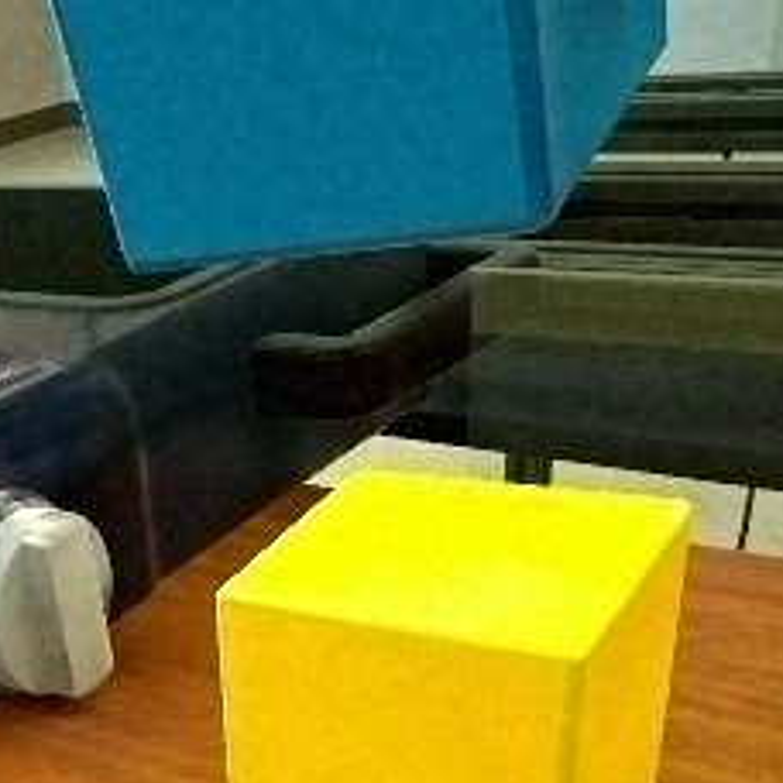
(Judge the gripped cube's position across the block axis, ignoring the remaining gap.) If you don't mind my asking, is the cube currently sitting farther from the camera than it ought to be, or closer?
closer

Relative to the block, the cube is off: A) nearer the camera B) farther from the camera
A

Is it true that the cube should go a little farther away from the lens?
Yes

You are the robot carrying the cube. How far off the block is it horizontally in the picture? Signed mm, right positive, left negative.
-4.6 mm

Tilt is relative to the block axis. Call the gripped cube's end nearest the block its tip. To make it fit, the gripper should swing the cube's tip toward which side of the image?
Left

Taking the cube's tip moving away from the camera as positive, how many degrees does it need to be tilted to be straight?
-9°

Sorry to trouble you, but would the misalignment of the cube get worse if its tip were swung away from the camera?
Yes

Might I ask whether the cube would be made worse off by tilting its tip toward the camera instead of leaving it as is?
No

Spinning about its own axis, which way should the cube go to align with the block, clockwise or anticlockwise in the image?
It should go clockwise.
